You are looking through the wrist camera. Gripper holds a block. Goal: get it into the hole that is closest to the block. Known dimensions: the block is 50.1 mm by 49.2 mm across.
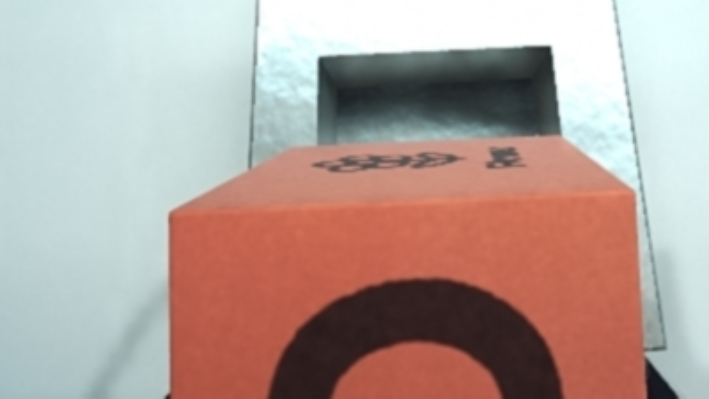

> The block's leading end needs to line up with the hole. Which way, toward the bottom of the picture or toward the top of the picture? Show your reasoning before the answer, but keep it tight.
Bottom at (431, 276), hole at (442, 167)
Gap along the axis ≈ 11.9 mm
Pushed straight in, it lands at (431, 274)
Its miss has a component of 107.1 px toward the bottom of the picture
Scale that way ≈ 5.1 px/mm
Offset = 107.1 / 5.1 = 21.0 mm
=> Up

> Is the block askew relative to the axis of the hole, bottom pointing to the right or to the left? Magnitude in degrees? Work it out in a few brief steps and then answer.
Bottom at (431, 276)
30 mm back along its center line: (422, 349)
If it were straight, that would be at (431, 285)
The difference has a component of 7.3 px to the left
At about 7.27 px/mm, that's 7.3 / 7.27 = 1.0 mm
Its top leans asin(1.0 / 30) = 2° that way, so its bottom points to the right
=> 2° right

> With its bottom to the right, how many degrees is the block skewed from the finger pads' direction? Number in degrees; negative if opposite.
0

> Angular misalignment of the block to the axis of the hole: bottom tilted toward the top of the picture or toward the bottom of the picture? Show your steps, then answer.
Bottom at (431, 276)
30 mm back along its center line: (422, 349)
If it were straight, that would be at (431, 285)
The difference has a component of 65.5 px toward the bottom of the picture
At about 7.96 px/mm, that's 65.5 / 7.96 = 8.2 mm
Its top leans asin(8.2 / 30) = 16° that way, so its bottom points toward the top of the picture
=> Up

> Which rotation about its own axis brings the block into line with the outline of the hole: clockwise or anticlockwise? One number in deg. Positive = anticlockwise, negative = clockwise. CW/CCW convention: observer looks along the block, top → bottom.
1

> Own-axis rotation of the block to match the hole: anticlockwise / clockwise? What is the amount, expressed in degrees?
1° anticlockwise
